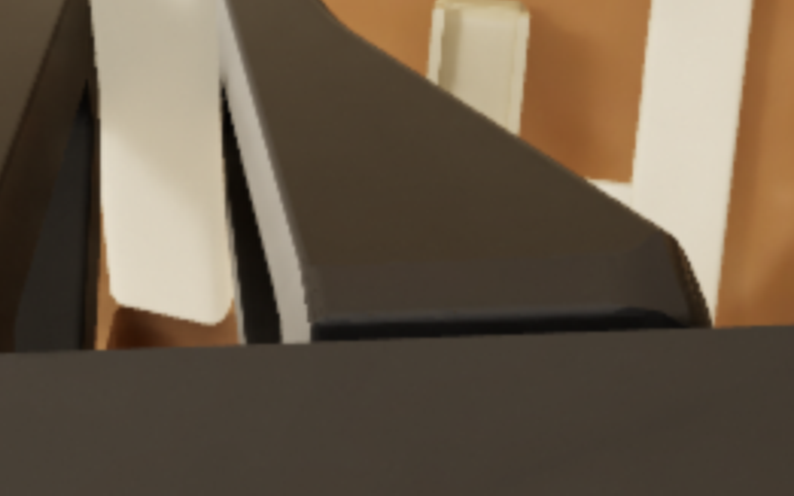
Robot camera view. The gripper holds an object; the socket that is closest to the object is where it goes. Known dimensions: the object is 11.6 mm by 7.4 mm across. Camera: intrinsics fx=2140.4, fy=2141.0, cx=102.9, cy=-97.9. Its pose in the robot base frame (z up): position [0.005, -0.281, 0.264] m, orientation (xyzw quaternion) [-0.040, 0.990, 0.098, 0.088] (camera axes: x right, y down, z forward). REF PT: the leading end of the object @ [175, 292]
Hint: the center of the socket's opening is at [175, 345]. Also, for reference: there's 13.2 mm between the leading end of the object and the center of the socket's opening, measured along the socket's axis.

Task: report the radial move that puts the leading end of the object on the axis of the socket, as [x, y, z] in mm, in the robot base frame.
[0.9, -1.7, -2.8]
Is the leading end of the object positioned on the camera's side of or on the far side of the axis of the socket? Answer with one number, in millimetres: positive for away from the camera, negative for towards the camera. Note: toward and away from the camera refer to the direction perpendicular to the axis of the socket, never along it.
-3
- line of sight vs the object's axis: 38.0 degrees
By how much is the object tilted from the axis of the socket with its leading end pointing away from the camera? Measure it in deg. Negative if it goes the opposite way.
-0.7
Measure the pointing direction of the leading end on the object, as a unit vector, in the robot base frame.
[-0.02, 0.86, -0.51]
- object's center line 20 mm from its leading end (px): [166, 152]
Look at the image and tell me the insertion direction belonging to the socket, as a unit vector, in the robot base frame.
[0.00, 0.86, -0.52]
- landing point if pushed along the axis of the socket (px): [178, 373]
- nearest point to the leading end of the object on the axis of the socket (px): [172, 264]
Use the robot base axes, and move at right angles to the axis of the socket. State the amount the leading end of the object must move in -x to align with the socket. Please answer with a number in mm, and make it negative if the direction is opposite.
-1
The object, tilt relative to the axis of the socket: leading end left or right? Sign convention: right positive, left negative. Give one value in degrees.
1.3
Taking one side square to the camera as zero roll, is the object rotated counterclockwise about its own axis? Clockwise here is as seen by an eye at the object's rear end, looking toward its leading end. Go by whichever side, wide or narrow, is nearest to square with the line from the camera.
no
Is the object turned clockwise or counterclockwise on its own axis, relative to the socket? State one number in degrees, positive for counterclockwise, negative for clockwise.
-7.2
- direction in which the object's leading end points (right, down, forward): [0.07, 0.75, 0.66]
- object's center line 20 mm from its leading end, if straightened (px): [171, 154]
